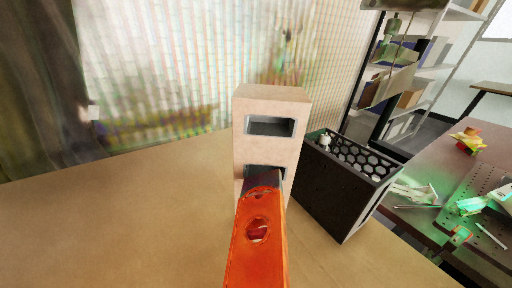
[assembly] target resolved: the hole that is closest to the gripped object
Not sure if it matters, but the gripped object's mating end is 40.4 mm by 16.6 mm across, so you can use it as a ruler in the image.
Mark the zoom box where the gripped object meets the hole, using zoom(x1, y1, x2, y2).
zoom(170, 118, 340, 288)
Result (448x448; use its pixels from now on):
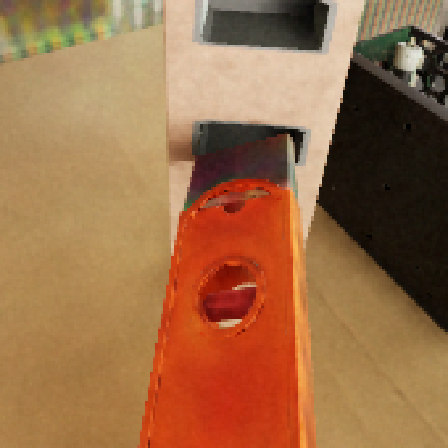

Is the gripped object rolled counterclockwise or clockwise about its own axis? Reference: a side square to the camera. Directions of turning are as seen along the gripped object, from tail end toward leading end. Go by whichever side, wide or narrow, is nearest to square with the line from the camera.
Counterclockwise

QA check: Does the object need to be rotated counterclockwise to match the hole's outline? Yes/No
No

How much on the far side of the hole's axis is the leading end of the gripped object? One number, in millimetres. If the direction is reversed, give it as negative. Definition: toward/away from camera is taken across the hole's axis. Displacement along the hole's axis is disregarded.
-1.8

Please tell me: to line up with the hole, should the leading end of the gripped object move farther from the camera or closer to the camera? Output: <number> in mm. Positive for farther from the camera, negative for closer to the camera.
1.8

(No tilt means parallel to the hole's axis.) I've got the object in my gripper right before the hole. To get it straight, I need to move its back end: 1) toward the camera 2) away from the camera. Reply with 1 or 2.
1
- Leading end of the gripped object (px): (244, 148)
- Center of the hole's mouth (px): (249, 143)
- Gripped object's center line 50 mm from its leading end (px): (238, 267)
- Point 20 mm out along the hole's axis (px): (249, 178)
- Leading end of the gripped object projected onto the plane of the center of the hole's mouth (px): (244, 139)
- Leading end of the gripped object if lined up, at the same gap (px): (249, 152)
